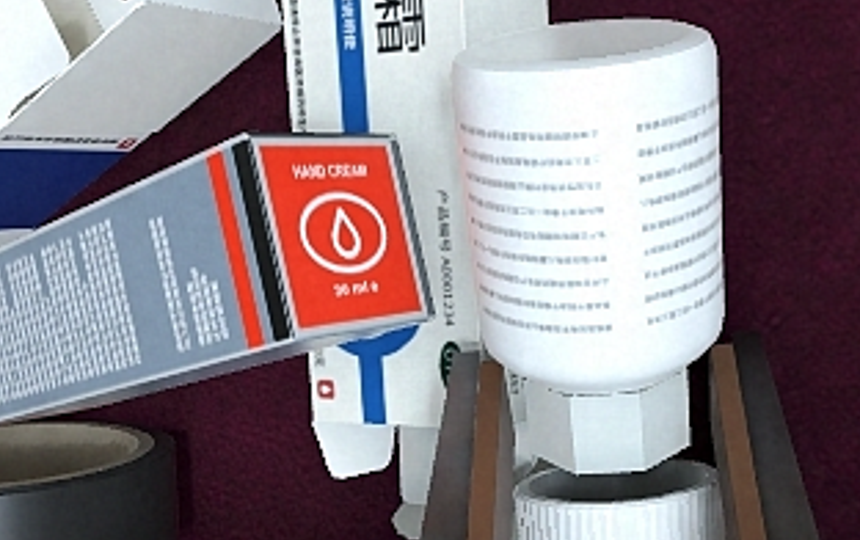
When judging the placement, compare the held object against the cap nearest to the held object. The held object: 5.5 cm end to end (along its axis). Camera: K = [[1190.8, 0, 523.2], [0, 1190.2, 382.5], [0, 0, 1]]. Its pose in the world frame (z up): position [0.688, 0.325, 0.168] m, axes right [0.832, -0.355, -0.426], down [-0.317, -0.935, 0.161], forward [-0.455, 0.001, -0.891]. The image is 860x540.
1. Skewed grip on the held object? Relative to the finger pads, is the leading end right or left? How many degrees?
0°
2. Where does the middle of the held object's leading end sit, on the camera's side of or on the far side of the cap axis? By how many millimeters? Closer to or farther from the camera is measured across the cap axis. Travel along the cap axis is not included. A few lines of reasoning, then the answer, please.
Leading end at (610, 434), cap at (617, 479)
Gap along the axis ≈ 5.7 mm
Pushed straight in, it lands at (613, 473)
Its miss has a component of 6.5 px away from the camera
Scale that way ≈ 1.54 px/mm
Offset = 6.5 / 1.54 = 4.2 mm
So: Far side, 4.2 mm
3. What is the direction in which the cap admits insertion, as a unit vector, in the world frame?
[-0.30, -0.95, 0.00]
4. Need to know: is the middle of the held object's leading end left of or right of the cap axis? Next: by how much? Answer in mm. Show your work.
Leading end at (610, 434), cap at (617, 479)
Gap along the axis ≈ 5.7 mm
Pushed straight in, it lands at (613, 473)
Its miss has a component of 3.8 px left
Scale that way ≈ 7.05 px/mm
Offset = 3.8 / 7.05 = 0.5 mm
So: Left, 0.5 mm
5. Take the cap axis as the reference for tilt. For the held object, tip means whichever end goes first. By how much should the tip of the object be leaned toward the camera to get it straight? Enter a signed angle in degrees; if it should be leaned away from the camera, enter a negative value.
17°
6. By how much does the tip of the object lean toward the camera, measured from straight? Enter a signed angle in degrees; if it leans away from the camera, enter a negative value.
-17°
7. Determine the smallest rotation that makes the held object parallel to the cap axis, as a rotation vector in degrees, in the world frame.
[-15, 5, 7]
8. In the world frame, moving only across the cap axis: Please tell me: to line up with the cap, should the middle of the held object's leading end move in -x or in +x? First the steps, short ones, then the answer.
Move right ≈ 0.5 mm, along [0.88, -0.28, -0.37]
Move away from the camera ≈ -4.2 mm, along [-0.36, 0.11, -0.93]
x: 0.5 × 0.88 + -4.2 × -0.36 = 2.0 mm
So: +x
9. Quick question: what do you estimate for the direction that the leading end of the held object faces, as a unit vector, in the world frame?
[-0.40, -0.88, -0.27]
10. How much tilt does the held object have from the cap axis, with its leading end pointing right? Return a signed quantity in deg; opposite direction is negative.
0
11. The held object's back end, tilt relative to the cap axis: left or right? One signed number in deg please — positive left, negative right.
0
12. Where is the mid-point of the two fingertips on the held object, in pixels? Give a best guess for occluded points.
(608, 390)
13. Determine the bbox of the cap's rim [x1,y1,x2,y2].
[527, 459, 707, 501]
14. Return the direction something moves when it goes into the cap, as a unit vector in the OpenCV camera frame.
[0.09, 0.99, 0.14]
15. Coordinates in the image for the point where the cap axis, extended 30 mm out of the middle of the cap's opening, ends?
(601, 265)
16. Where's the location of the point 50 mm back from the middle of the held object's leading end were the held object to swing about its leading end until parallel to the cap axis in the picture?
(582, 78)
